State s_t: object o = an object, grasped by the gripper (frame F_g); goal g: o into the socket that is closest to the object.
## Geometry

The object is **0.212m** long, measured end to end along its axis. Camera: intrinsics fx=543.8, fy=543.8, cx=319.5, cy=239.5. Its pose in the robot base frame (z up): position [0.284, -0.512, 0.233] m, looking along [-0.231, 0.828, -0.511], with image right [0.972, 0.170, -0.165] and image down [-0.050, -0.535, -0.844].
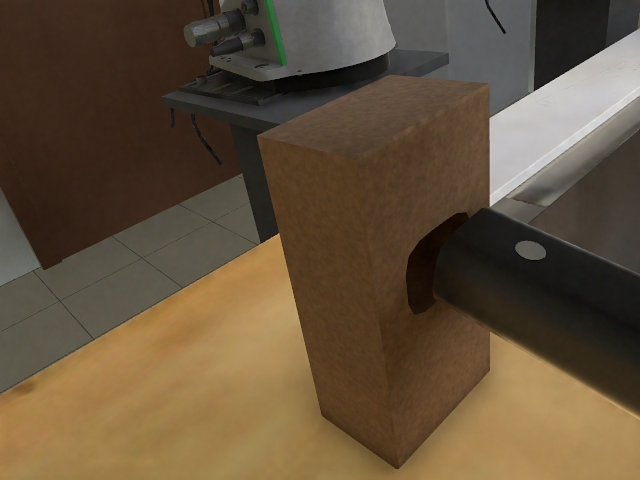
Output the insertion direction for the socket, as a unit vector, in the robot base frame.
[-0.81, 0.59, 0.00]

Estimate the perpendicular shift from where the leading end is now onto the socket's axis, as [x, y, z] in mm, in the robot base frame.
[-3.6, -5.0, -0.4]

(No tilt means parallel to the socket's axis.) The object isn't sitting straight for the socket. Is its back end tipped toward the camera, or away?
Away

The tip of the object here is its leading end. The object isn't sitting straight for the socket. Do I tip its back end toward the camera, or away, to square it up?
Toward

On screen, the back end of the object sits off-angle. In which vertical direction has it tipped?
Down

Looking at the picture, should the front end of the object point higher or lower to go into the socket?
lower

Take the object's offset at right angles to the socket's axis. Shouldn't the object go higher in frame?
No

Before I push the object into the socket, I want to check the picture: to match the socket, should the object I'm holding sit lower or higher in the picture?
lower

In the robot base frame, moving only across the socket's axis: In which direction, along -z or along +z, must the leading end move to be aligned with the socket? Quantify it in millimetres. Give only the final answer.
0 mm

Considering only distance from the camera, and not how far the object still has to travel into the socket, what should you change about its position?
Move it closer to the camera
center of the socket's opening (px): [440, 262]
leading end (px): [459, 251]
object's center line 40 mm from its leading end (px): [614, 329]
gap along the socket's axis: 2 mm
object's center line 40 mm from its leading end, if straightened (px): [620, 305]
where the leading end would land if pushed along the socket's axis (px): [454, 249]
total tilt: 10.1°
